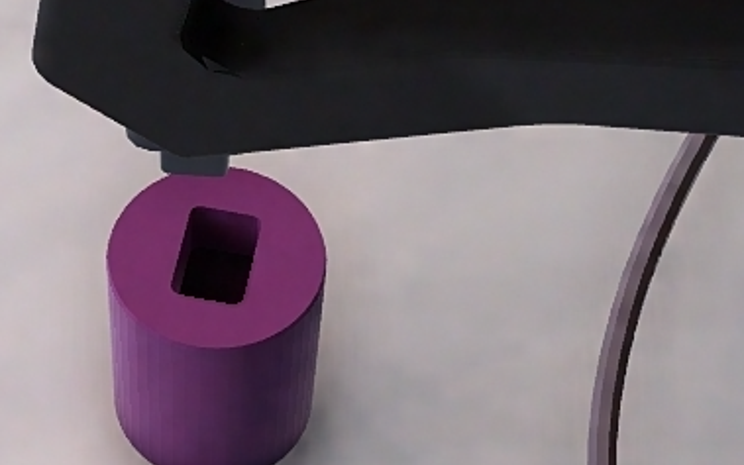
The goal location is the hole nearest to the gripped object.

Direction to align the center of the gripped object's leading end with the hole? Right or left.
right
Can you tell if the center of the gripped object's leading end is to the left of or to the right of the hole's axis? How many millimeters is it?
left, 2 mm
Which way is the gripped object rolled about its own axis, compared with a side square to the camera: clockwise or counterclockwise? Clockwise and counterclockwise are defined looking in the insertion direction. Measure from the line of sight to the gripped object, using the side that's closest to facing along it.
clockwise
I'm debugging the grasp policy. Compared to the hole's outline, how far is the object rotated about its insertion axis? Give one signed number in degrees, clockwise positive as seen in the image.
-7.3°
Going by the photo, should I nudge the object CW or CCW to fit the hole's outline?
Nudge it 7.3° CW.
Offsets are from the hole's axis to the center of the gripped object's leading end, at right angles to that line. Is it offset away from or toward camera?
Toward
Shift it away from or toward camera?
Away
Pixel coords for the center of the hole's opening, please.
(216, 254)
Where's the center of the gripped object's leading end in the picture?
(198, 132)
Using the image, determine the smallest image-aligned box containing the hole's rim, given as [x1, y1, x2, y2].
[168, 204, 263, 306]
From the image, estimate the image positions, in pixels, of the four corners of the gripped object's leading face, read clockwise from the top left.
(169, 88), (236, 92), (227, 178), (159, 173)
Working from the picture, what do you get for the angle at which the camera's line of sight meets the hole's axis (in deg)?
32.8 deg
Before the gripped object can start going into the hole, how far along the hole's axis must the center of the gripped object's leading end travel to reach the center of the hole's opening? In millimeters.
24 mm
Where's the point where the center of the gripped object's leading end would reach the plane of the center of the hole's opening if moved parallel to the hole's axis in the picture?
(196, 289)
